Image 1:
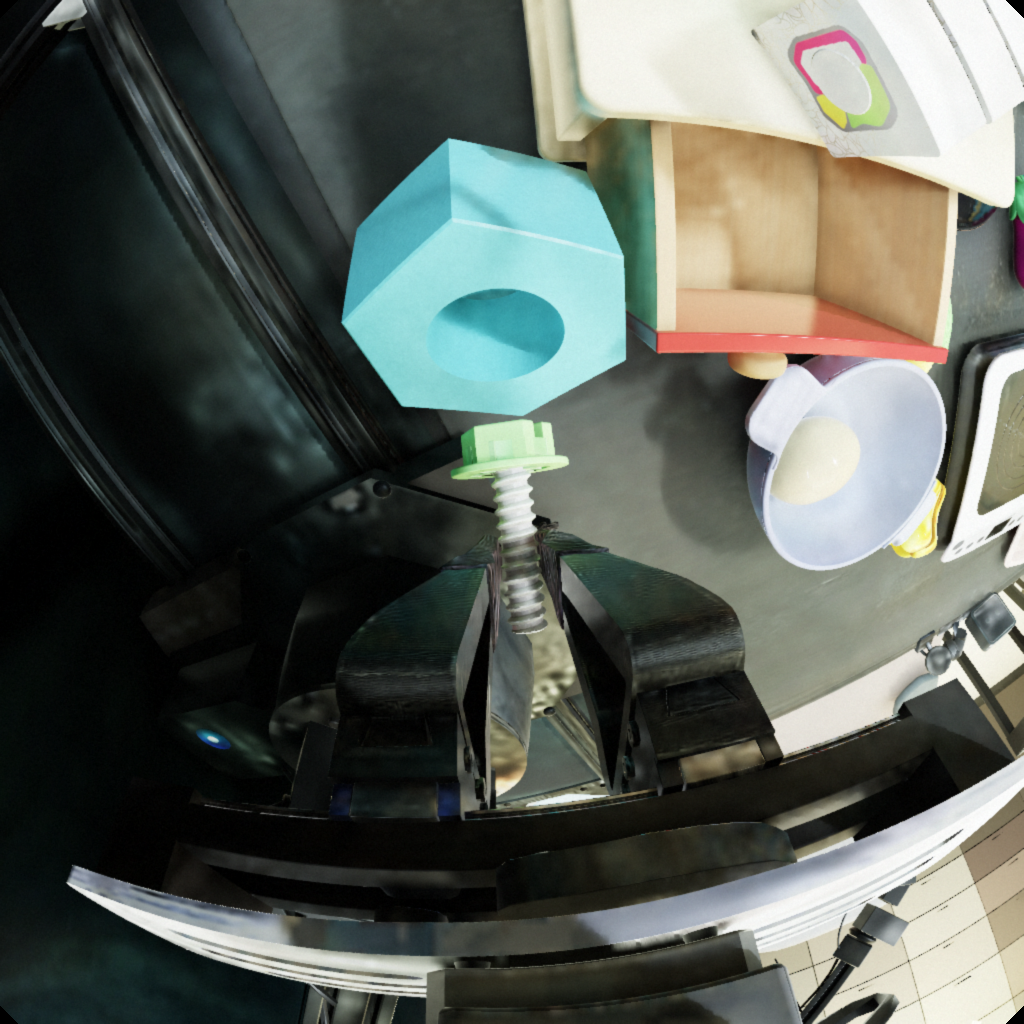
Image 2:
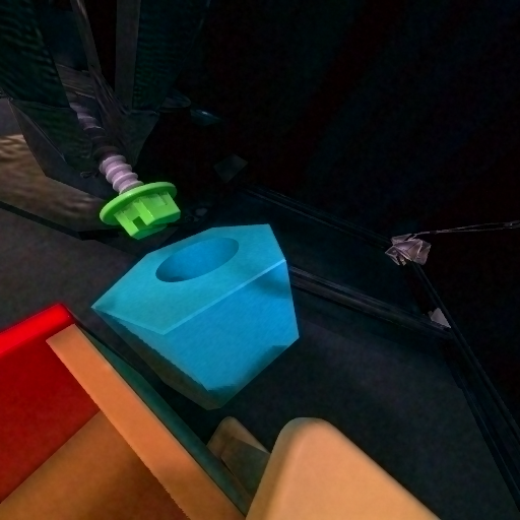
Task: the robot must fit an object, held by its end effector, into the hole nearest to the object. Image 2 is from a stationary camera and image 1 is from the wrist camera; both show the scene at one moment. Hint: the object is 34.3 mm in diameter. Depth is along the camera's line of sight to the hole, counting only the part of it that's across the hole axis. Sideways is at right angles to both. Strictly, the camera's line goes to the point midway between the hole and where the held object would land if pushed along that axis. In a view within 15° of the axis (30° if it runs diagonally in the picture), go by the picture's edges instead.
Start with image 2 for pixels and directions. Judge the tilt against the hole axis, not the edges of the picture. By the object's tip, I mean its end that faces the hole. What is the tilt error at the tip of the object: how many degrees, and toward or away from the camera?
20° toward the camera

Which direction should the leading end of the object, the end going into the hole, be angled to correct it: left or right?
left

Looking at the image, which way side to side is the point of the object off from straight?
Right

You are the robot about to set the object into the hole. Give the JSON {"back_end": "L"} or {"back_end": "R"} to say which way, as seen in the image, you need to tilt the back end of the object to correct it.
{"back_end": "R"}

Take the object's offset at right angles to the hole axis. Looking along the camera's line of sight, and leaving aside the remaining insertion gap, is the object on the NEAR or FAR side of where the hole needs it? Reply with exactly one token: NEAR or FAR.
FAR

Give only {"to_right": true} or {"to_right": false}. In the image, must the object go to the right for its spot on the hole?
{"to_right": true}
